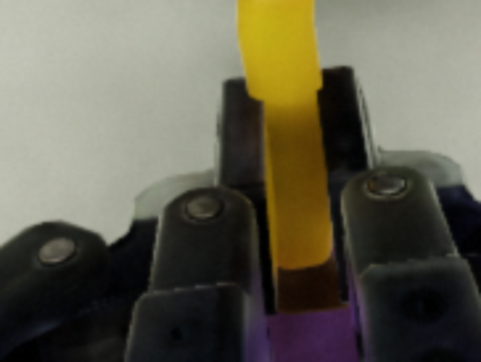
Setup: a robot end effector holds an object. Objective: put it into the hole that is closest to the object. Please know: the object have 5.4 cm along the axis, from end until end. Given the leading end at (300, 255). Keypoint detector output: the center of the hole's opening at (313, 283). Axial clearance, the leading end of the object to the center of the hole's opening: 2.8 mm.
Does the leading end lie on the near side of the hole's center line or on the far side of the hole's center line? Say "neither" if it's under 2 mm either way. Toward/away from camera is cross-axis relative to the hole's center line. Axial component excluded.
far side
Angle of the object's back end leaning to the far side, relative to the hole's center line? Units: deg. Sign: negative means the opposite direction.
0
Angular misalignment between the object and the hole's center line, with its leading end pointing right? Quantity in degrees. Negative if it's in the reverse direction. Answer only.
0
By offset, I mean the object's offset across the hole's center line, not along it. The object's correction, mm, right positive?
1.7 mm
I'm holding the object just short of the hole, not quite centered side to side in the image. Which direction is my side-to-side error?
Leftward.
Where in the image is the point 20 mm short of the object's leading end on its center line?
(290, 157)
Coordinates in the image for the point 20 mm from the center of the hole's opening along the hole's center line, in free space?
(304, 184)
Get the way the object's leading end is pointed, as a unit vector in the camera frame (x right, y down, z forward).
[0.07, 0.91, 0.42]
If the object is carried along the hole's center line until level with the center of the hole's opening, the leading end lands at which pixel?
(301, 268)
